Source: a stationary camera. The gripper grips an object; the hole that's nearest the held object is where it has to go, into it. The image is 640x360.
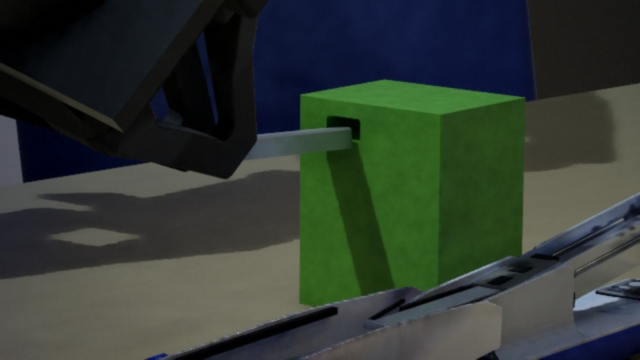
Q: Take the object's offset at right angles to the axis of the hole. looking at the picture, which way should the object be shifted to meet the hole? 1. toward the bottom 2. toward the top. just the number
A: 2
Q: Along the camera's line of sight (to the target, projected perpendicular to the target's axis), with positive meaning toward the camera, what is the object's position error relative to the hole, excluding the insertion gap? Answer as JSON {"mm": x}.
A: {"mm": -2.3}
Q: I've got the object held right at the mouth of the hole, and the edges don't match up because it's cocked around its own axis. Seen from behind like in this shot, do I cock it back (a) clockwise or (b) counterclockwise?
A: a
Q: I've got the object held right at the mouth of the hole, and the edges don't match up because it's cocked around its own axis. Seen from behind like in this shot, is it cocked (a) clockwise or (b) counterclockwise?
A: b
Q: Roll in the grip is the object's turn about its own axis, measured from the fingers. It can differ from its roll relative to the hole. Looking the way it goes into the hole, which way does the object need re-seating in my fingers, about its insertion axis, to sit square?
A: Clockwise
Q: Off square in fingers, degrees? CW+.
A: -22°
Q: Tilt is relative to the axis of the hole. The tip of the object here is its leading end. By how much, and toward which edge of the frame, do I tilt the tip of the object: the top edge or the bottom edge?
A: 3° toward the top edge
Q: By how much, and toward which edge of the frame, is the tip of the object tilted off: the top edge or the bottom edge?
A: 3° toward the bottom edge
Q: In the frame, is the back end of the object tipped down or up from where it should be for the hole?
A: up
